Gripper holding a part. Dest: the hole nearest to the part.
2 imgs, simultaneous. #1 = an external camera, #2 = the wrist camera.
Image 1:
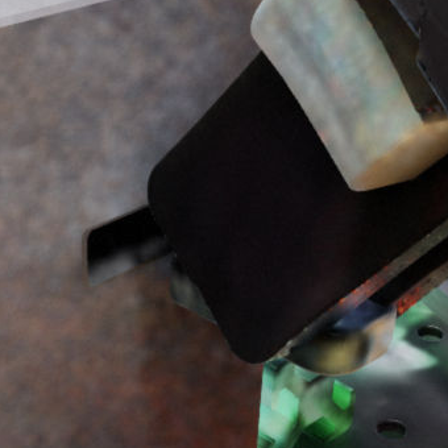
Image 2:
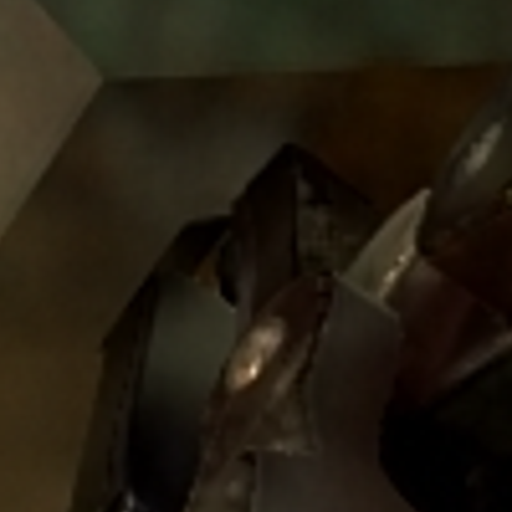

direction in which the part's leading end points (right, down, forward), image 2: [-0.61, -0.69, 0.40]
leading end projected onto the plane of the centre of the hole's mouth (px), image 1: (187, 254)
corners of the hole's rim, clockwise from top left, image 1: (86, 232), (183, 191), (182, 245), (87, 288)
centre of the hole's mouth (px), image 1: (136, 239)
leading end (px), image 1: (194, 257)
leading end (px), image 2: (255, 218)
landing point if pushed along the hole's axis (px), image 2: (248, 209)
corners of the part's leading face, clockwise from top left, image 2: (275, 170), (310, 169), (237, 263), (201, 266)

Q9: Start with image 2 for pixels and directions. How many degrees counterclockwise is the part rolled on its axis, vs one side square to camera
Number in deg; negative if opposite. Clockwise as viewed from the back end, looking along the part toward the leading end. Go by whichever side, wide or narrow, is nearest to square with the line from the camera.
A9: 26.9

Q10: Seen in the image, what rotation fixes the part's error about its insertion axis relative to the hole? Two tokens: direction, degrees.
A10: anticlockwise 2.5
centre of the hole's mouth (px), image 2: (164, 284)
